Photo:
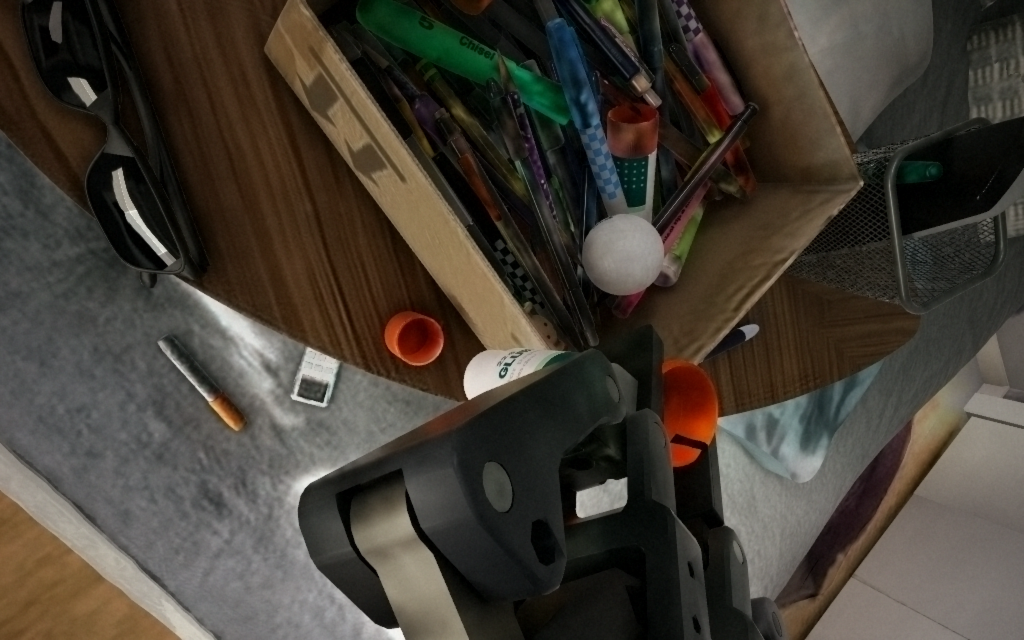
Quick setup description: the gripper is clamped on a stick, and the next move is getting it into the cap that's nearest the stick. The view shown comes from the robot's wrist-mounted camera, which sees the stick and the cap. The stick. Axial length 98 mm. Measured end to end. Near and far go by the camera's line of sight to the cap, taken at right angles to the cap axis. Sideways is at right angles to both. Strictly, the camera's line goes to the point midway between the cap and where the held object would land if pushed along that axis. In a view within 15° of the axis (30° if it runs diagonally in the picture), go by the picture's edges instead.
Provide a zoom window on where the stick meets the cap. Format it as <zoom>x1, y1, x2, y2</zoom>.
<zoom>310, 230, 560, 480</zoom>
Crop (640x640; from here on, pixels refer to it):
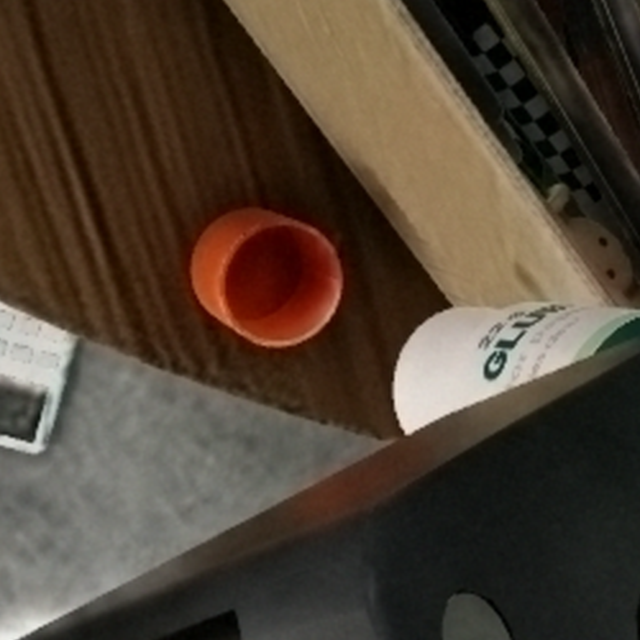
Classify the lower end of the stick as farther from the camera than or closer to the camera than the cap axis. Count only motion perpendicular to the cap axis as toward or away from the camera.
closer
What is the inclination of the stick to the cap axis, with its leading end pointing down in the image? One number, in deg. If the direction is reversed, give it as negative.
8
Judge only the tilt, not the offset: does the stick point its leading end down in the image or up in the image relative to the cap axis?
down
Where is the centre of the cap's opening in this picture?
(281, 283)
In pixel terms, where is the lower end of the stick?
(464, 385)
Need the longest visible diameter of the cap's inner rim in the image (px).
118 px
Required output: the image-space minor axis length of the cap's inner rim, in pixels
109 px
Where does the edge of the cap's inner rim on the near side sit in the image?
(231, 257)
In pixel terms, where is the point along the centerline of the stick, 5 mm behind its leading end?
(481, 388)
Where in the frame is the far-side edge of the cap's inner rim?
(330, 308)
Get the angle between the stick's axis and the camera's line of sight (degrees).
29°
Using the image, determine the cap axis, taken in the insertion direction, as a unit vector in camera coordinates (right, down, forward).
[-0.43, -0.12, 0.90]
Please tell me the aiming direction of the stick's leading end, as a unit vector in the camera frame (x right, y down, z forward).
[-0.51, 0.00, 0.86]
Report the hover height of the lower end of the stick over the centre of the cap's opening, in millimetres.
104 mm
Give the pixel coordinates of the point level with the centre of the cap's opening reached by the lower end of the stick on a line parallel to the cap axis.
(262, 280)
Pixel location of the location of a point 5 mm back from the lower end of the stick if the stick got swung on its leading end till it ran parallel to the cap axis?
(478, 393)
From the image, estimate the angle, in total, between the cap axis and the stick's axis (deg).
9°
